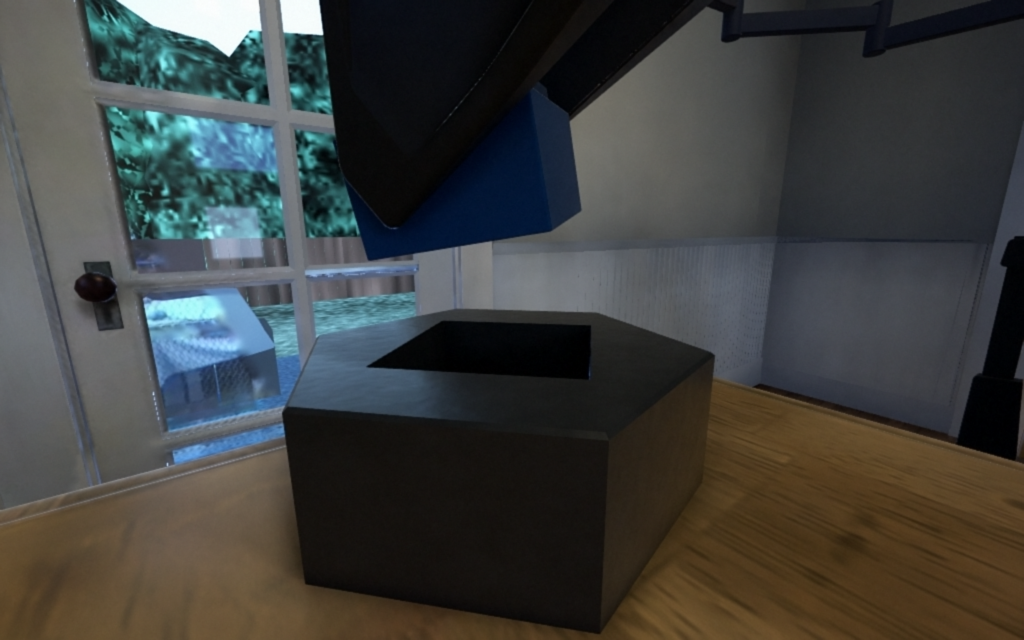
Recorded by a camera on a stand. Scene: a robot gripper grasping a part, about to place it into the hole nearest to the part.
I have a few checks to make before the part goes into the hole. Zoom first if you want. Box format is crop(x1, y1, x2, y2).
crop(330, 40, 750, 460)
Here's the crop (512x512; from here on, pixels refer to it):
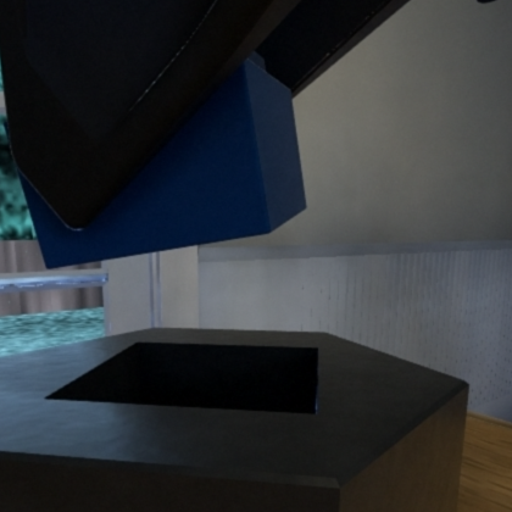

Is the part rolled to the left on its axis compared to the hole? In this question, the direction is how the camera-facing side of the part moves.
yes

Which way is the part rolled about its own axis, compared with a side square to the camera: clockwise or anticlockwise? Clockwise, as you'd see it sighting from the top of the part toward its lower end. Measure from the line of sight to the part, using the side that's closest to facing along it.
clockwise

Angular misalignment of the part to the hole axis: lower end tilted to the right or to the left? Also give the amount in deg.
11 degrees right

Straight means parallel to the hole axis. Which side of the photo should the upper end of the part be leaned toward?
The right.

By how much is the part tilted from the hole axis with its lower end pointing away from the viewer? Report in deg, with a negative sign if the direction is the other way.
4

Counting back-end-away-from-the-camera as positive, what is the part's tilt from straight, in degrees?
-4 degrees

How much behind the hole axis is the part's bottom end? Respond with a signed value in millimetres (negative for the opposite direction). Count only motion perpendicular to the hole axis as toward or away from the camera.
2

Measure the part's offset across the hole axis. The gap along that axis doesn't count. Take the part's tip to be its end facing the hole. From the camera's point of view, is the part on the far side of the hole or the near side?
The far side

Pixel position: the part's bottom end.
(191, 235)

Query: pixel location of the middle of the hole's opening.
(204, 368)

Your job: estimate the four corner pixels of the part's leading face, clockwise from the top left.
(45, 270), (144, 236), (307, 208), (270, 234)

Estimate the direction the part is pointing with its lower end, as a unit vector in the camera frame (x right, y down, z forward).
[0.19, 0.94, 0.29]

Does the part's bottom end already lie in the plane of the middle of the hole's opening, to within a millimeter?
no

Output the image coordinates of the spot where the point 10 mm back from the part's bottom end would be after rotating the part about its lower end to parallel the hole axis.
(190, 168)
